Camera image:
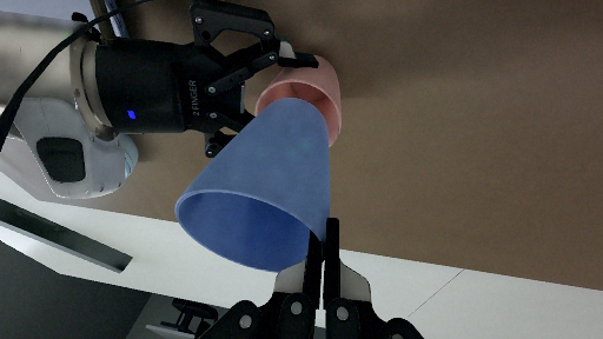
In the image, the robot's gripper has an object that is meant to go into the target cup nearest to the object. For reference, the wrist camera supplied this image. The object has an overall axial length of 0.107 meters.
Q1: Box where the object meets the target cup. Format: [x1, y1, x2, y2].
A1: [150, 0, 420, 270]
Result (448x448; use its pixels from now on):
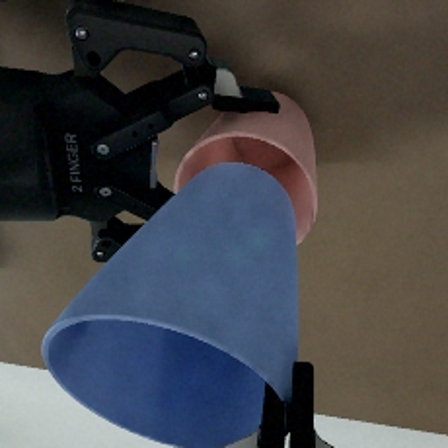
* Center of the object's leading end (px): [240, 210]
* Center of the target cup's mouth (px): [244, 204]
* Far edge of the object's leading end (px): [227, 248]
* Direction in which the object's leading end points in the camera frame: [0.21, -0.70, 0.69]
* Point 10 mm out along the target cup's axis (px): [240, 214]
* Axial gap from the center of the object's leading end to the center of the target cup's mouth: 13.7 mm
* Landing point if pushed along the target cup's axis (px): [245, 196]
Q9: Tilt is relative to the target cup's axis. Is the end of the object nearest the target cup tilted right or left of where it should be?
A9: right
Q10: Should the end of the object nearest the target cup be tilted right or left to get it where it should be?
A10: left
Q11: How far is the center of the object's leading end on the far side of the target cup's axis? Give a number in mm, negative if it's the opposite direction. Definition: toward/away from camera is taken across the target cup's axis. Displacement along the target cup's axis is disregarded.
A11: -4.6
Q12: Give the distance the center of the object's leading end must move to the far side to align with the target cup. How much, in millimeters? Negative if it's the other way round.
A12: 4.6
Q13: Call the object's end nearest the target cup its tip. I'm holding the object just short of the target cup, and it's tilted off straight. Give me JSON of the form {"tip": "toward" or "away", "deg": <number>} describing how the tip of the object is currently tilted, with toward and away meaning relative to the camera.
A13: {"tip": "toward", "deg": 1.9}
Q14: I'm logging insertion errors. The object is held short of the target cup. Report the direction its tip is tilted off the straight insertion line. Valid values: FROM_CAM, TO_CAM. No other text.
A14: TO_CAM
